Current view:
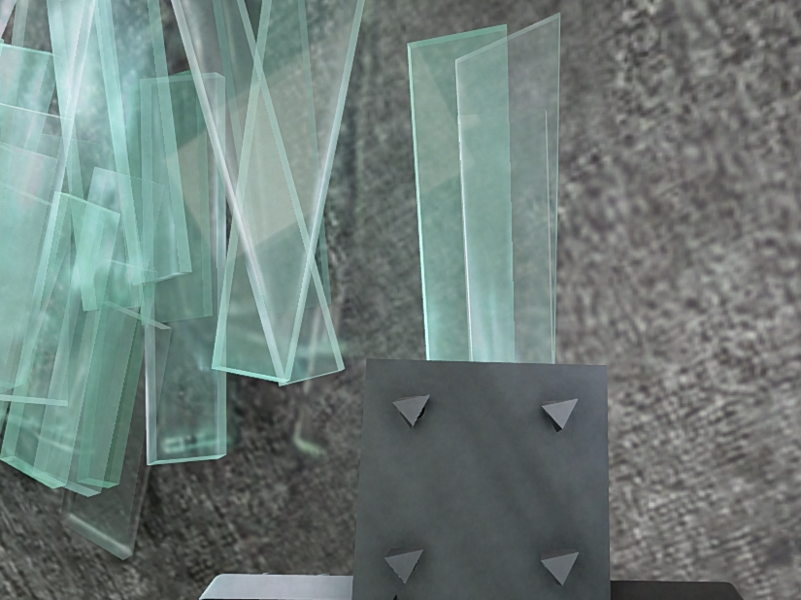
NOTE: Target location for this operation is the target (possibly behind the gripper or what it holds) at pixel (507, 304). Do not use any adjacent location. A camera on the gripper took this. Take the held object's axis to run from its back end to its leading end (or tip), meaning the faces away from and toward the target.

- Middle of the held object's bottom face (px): (471, 288)
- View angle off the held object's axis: 12°
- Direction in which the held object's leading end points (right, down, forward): [0.16, -0.13, 0.98]

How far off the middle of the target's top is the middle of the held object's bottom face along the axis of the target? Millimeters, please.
Hard to tell from nearly end-on: probably 0 to 14 mm. A side view would help.

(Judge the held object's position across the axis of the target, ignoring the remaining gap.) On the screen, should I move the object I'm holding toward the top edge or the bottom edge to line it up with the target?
bottom

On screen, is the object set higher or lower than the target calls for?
higher

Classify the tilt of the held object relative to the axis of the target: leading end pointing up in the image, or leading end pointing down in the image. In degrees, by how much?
Down, 2°

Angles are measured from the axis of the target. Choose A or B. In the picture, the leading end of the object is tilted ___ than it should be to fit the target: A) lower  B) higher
A

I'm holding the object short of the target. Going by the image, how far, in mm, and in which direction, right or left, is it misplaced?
7.9 mm, left

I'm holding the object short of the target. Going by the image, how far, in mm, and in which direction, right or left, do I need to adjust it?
7.9 mm, right
